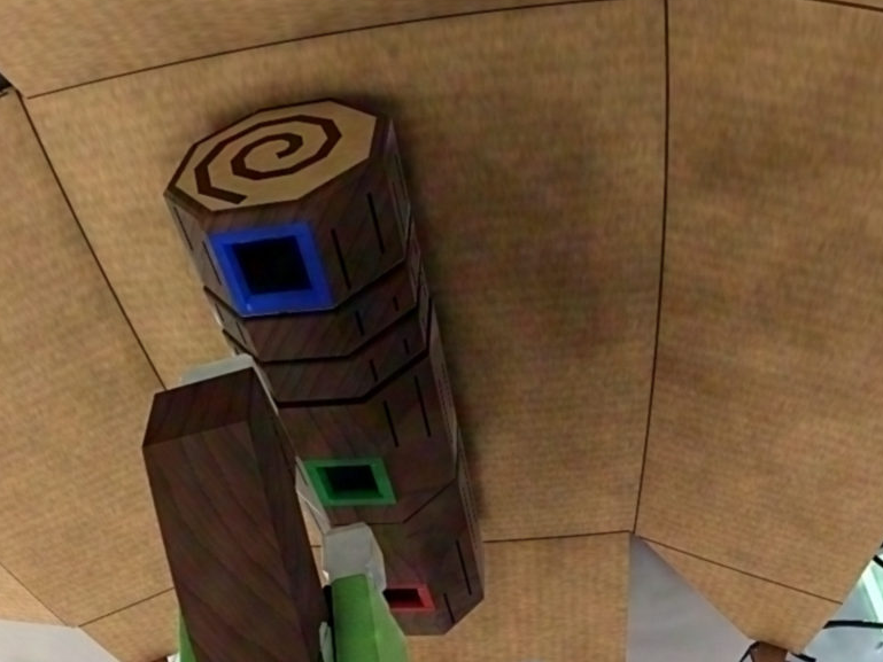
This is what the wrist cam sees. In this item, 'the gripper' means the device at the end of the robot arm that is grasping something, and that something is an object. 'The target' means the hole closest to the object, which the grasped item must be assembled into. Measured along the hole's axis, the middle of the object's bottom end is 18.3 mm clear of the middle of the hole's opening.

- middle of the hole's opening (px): (350, 482)
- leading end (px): (351, 535)
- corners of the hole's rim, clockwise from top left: (317, 468), (371, 466), (381, 496), (330, 498)
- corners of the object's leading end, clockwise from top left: (325, 528), (365, 518), (376, 543), (338, 552)
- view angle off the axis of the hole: 56 deg
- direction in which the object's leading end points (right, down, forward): [-0.08, -0.49, 0.87]
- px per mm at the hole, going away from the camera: 2.1
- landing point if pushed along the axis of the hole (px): (359, 475)
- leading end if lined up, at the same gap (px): (341, 542)
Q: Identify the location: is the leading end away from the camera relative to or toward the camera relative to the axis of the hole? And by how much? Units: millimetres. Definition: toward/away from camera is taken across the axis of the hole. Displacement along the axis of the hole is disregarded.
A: toward, 3.9 mm
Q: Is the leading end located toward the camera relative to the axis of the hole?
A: yes
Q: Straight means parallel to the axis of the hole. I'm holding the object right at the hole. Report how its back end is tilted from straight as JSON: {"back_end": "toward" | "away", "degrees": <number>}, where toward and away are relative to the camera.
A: {"back_end": "toward", "degrees": 11}
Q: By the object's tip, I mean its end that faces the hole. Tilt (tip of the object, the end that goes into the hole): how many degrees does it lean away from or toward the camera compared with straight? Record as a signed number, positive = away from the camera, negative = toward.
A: 11°
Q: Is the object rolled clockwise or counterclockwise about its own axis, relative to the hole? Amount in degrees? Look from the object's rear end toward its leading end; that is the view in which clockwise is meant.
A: counterclockwise, 5 deg
